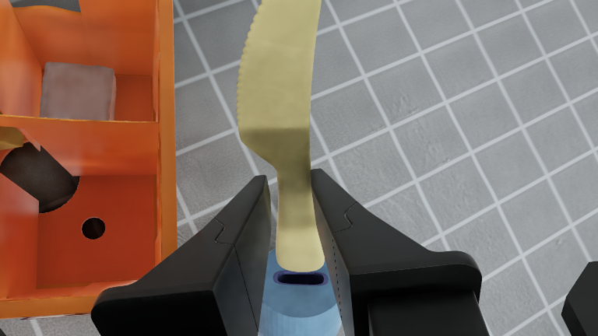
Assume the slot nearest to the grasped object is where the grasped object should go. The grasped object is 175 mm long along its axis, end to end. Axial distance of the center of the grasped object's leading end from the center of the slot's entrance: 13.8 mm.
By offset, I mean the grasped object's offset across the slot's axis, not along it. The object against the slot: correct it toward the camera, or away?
away

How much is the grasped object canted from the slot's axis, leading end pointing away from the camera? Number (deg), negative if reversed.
15

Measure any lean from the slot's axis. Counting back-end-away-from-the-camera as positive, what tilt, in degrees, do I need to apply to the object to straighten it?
15 degrees

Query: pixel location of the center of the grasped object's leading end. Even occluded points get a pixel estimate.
(301, 269)

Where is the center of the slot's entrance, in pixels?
(300, 277)

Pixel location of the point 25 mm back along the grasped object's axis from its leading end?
(299, 248)

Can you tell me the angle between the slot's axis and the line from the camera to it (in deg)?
35

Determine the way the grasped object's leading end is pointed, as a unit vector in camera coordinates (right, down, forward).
[0.04, 0.53, 0.85]

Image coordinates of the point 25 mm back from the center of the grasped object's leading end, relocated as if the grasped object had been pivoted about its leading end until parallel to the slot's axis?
(302, 236)

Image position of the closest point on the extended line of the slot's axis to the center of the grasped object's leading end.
(301, 261)

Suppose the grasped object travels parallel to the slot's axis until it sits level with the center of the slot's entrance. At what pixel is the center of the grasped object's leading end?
(301, 285)
